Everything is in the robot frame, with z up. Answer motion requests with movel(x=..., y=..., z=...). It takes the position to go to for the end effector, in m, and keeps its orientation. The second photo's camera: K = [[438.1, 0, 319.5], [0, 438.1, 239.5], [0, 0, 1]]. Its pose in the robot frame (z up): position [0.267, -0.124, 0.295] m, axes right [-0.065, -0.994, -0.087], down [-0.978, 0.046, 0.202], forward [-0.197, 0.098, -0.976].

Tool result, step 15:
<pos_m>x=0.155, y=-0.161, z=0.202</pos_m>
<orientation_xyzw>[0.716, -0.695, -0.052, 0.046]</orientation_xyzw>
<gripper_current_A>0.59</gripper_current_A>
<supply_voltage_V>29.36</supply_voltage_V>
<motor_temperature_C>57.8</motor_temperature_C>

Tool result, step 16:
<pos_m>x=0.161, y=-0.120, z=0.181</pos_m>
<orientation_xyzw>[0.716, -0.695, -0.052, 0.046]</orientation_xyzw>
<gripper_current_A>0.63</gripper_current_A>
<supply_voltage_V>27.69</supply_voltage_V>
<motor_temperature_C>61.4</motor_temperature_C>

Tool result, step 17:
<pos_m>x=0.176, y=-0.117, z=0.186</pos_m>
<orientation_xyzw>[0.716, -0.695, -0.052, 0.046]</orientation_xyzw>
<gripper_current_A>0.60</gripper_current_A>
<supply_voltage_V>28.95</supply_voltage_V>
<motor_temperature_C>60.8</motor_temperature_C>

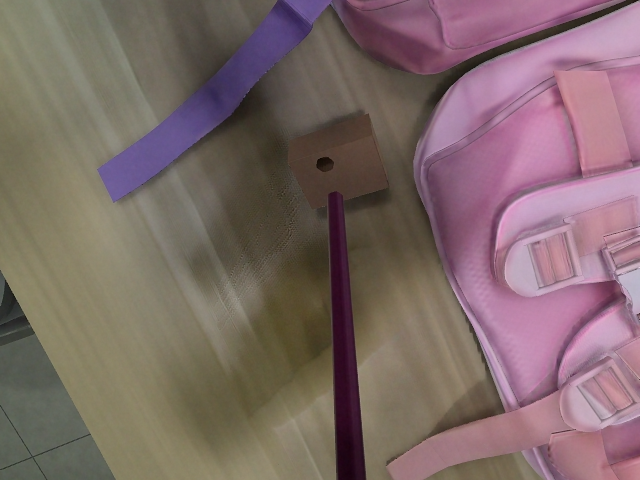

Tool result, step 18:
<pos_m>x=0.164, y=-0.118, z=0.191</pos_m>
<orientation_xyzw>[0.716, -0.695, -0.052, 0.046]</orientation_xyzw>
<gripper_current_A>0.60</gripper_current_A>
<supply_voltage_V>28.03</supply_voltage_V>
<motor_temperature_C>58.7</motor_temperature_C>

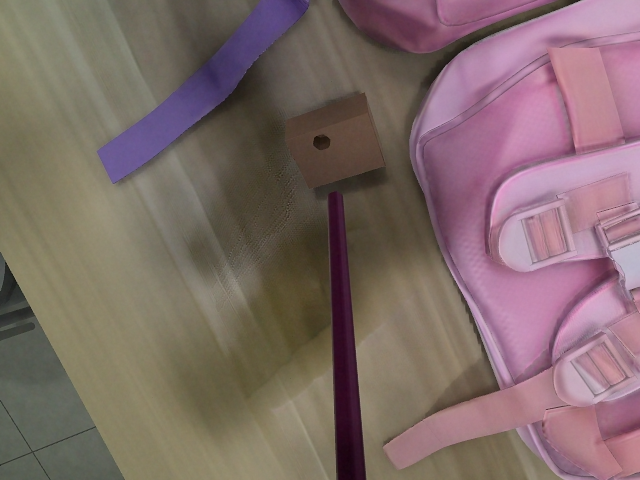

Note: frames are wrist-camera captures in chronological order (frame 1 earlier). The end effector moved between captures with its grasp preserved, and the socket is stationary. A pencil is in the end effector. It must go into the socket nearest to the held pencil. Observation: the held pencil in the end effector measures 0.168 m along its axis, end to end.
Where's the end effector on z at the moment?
0.191
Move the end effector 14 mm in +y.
movel(x=0.164, y=-0.104, z=0.191)
